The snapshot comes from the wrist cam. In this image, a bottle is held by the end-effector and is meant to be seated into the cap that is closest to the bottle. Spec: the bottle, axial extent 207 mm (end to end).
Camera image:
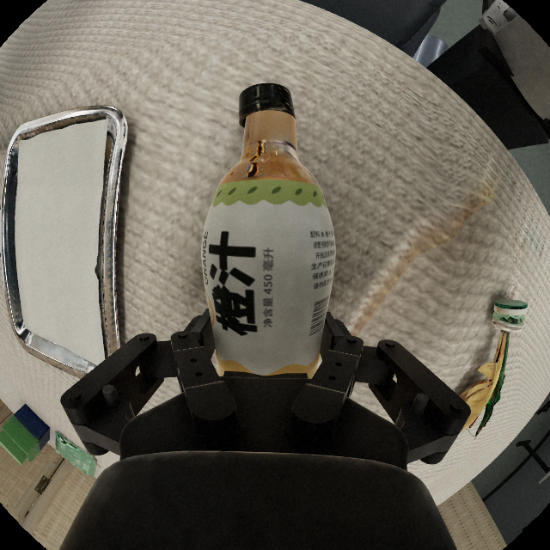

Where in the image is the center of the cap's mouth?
x=267, y=121
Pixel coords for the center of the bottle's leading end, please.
x=270, y=120
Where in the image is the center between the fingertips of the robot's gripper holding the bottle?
x=267, y=325
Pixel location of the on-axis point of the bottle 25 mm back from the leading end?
x=269, y=163
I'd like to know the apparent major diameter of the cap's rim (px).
51
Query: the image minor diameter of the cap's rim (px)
18
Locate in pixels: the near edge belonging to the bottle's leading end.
x=269, y=110
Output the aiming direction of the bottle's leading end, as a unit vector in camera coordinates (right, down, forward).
[0.01, -0.97, -0.23]
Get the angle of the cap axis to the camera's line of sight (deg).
68
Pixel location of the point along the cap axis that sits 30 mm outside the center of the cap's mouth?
x=271, y=171
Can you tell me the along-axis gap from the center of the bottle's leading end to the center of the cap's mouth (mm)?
2.0
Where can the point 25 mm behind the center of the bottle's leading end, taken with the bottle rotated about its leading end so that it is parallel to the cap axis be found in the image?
x=274, y=163
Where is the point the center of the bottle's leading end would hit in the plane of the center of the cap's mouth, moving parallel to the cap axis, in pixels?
x=270, y=116
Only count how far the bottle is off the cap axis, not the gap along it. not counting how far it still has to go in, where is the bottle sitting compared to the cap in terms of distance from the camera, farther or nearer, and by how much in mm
nearer, 7.0 mm
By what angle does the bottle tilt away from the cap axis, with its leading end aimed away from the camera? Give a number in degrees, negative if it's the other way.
1
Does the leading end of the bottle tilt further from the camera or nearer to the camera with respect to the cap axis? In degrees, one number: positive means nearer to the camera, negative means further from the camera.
-1
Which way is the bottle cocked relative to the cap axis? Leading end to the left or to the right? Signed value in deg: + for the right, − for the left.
6
